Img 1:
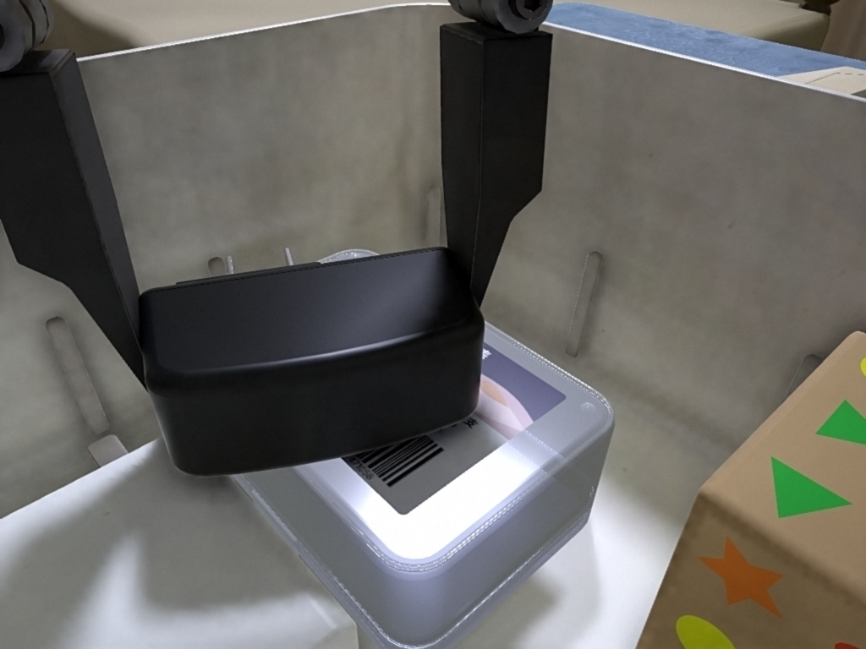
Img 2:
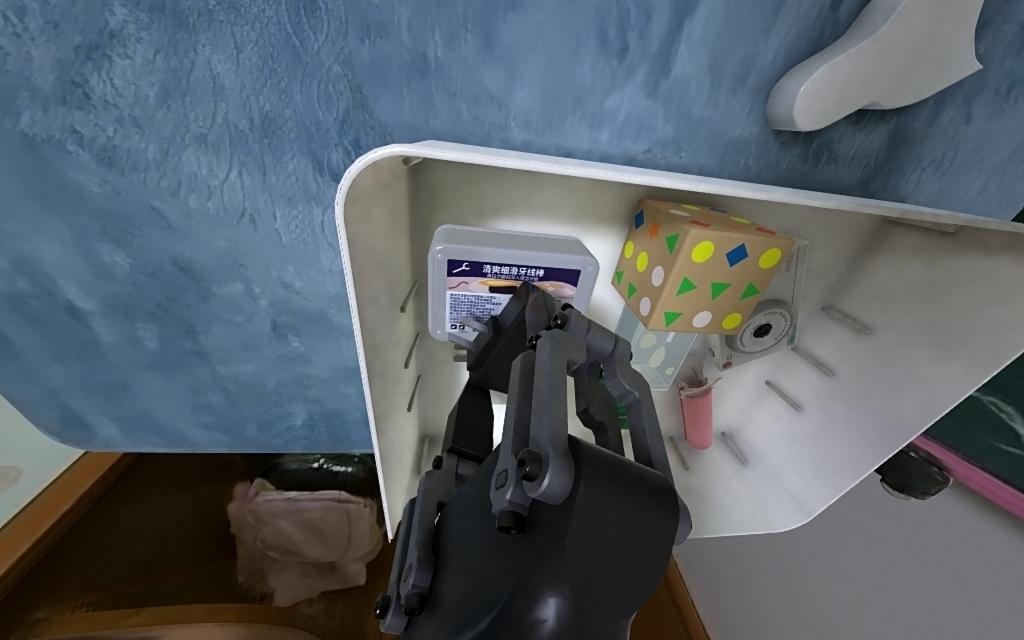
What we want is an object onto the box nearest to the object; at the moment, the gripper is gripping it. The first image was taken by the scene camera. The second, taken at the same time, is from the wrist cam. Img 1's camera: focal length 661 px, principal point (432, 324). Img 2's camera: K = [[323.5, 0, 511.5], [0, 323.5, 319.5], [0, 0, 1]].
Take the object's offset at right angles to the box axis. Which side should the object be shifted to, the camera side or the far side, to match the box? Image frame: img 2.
The camera side, 18 mm.

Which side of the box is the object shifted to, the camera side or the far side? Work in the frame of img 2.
The far side, 18 mm.

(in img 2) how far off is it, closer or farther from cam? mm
farther, 18 mm
